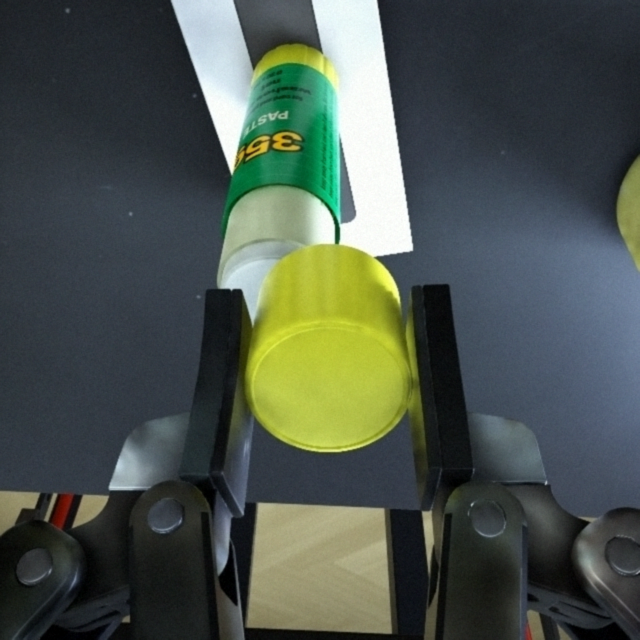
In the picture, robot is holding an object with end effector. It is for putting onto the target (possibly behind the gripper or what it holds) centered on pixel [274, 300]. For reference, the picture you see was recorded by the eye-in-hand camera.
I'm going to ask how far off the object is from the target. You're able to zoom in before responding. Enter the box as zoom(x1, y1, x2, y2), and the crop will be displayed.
zoom(160, 120, 530, 490)
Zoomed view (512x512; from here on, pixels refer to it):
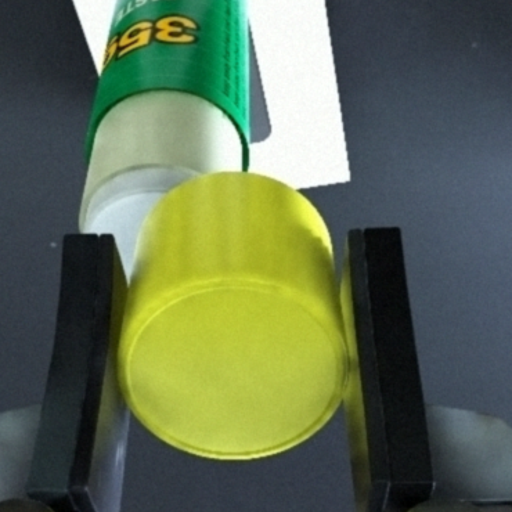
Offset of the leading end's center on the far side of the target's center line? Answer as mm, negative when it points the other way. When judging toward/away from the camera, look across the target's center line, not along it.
-3.9
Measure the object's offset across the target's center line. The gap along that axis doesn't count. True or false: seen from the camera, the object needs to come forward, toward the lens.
False
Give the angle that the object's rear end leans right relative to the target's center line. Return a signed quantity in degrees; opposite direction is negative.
-1
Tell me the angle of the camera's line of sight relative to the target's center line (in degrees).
42
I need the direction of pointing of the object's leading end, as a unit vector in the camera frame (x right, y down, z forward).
[0.01, -0.53, 0.85]
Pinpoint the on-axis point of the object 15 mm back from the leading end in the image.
[233, 314]
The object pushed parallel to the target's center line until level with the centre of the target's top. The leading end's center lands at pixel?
[233, 235]
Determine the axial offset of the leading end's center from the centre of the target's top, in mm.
5.8
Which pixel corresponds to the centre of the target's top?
[158, 249]
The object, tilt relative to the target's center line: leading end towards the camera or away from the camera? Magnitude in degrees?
12° away
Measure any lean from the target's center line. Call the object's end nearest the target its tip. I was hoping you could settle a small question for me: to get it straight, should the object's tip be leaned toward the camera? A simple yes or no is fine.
Yes
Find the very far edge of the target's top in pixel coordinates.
[157, 303]
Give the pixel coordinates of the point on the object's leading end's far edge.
[226, 339]
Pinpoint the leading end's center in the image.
[233, 259]
